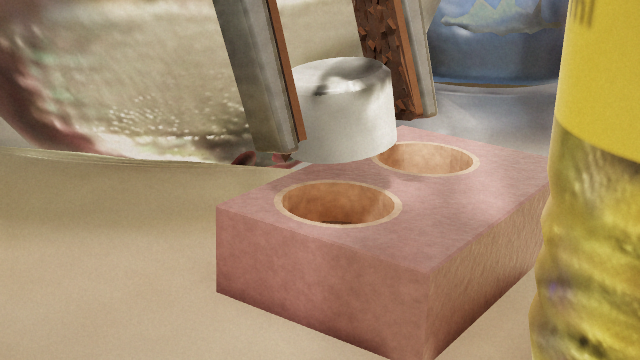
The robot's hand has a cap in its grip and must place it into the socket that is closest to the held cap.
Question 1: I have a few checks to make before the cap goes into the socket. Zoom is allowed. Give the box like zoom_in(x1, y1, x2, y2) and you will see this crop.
zoom_in(210, 20, 440, 250)
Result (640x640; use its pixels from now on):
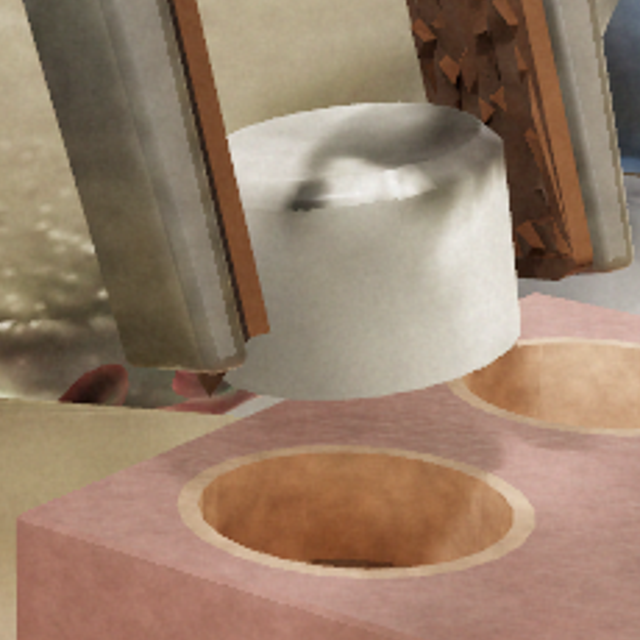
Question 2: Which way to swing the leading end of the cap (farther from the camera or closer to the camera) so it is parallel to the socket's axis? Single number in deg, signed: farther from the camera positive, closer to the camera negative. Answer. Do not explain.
-3
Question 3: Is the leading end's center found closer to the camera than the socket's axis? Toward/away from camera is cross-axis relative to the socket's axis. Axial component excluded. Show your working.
Leading end at [365, 341], socket at [356, 506]
Gap along the axis ≈ 15.8 mm
Pushed straight in, it lands at [358, 494]
Its miss has a component of 12.8 px farther from the camera
Scale that way ≈ 3.72 px/mm
Offset = 12.8 / 3.72 = 3.4 mm
Final answer: No
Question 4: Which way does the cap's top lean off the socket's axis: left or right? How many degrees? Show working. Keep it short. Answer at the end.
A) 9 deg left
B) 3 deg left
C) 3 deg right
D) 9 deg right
Leading end at [365, 341]
20 mm back along its center line: [341, 140]
If it were straight, that would be at [375, 137]
The difference has a component of 34.0 px left
At about 10.73 px/mm, that's 34.0 / 10.73 = 3.2 mm
Its top leans asin(3.2 / 20) = 9° that way, so its leading end points right
Final answer: A
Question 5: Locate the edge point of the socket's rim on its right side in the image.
[514, 514]
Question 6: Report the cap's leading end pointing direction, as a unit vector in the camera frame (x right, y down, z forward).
[0.12, 0.92, 0.38]
